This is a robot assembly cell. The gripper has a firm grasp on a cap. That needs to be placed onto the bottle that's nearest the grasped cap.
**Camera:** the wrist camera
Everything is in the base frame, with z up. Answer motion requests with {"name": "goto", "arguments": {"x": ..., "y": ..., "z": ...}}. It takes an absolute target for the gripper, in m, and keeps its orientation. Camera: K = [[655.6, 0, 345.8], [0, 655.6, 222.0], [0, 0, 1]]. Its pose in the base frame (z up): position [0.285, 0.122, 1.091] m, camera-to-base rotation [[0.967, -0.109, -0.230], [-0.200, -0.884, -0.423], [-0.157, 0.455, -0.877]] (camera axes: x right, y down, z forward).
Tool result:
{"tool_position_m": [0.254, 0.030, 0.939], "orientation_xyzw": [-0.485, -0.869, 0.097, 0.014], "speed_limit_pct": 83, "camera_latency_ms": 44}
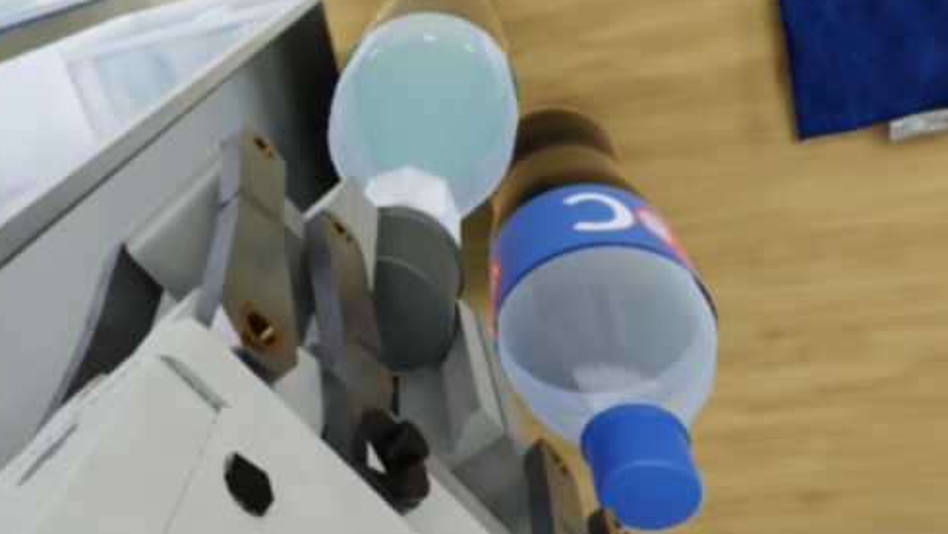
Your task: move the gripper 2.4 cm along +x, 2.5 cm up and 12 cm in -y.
{"name": "goto", "arguments": {"x": 0.278, "y": -0.090, "z": 0.964}}
